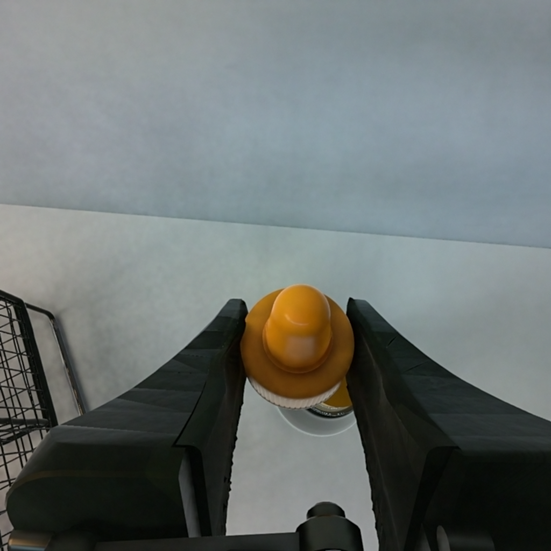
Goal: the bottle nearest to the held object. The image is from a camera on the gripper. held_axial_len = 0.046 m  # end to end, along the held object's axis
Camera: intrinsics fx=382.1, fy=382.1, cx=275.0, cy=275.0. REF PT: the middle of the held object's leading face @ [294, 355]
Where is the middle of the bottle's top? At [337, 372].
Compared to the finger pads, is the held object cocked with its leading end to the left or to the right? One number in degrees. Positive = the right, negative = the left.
-1

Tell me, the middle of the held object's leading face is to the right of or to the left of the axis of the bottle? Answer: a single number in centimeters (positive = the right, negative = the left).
-1.80

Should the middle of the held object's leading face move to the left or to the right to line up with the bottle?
Right

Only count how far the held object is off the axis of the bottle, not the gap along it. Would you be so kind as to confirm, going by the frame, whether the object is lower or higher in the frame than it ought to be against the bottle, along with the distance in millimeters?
Higher, 2.7 mm

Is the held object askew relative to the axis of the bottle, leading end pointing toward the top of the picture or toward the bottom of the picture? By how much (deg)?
Down, 5°

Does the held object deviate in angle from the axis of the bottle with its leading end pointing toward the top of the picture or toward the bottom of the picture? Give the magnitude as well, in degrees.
Down, 5°
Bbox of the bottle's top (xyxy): [305, 339, 370, 407]
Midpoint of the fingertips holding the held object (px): [295, 323]
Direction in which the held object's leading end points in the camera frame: [0.01, 0.40, 0.92]
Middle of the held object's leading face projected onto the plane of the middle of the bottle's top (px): [291, 365]
